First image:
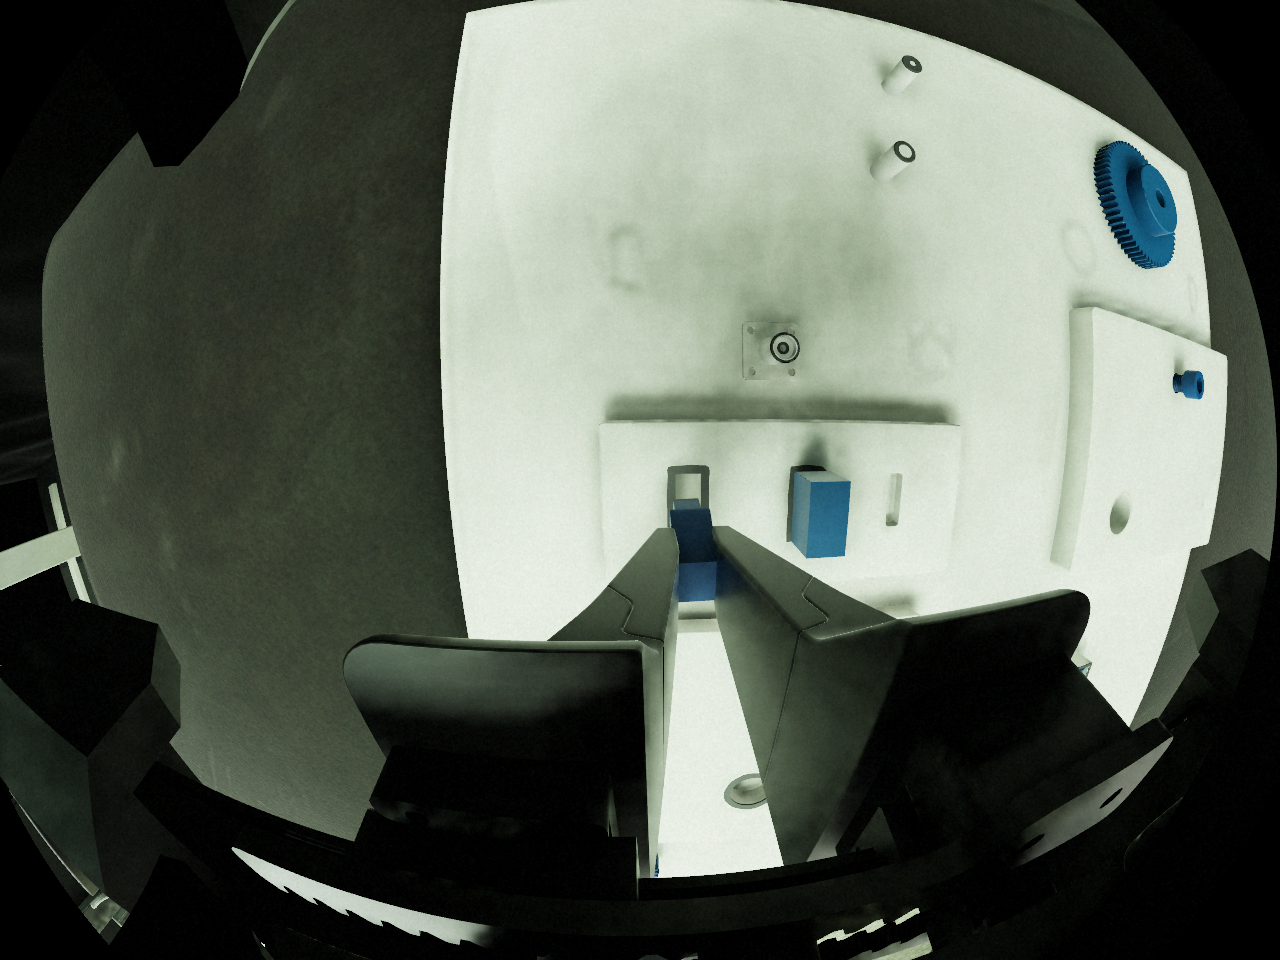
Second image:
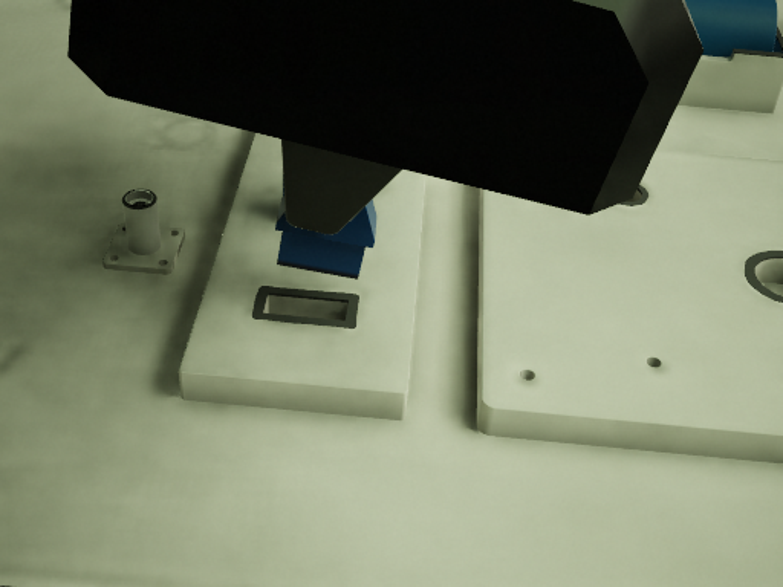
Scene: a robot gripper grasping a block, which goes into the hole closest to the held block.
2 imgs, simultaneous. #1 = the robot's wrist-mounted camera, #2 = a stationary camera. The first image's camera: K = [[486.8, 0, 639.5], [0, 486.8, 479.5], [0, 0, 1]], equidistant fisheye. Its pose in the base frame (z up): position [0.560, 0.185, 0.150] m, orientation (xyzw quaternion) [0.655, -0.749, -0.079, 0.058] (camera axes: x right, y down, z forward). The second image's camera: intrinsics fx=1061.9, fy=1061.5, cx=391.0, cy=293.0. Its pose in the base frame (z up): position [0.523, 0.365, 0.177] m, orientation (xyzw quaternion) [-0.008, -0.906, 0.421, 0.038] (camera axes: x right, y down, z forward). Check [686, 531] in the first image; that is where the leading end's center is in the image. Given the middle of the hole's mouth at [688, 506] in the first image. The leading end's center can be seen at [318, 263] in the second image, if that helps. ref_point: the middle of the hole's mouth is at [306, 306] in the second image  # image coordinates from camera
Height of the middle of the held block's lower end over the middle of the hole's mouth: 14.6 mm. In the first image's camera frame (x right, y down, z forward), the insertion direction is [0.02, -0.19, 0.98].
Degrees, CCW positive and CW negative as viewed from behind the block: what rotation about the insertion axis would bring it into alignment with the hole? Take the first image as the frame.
-2°

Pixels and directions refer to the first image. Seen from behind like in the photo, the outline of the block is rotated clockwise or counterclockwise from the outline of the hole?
counterclockwise

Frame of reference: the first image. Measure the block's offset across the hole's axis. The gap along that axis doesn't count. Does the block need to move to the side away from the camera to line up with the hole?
No

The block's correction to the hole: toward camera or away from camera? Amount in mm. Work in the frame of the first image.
Toward camera, 2.3 mm.
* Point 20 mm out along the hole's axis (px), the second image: [307, 237]
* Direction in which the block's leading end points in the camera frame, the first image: [0.00, -0.33, 0.95]

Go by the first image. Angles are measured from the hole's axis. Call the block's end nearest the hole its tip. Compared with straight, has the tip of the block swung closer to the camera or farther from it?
closer

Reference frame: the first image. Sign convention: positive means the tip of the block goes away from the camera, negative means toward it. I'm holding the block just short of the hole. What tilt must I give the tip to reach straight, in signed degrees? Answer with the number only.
8
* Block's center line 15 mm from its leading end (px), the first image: [691, 558]
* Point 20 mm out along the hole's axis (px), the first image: [694, 526]
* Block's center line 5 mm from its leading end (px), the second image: [322, 245]
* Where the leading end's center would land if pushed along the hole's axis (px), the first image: [682, 516]
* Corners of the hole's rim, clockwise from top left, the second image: [267, 292], [349, 300], [345, 321], [262, 313]
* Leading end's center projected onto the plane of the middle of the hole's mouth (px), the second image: [317, 312]
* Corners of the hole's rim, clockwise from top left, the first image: [675, 473], [701, 473], [700, 538], [675, 538]

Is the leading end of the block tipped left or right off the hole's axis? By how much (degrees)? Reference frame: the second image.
8 degrees left
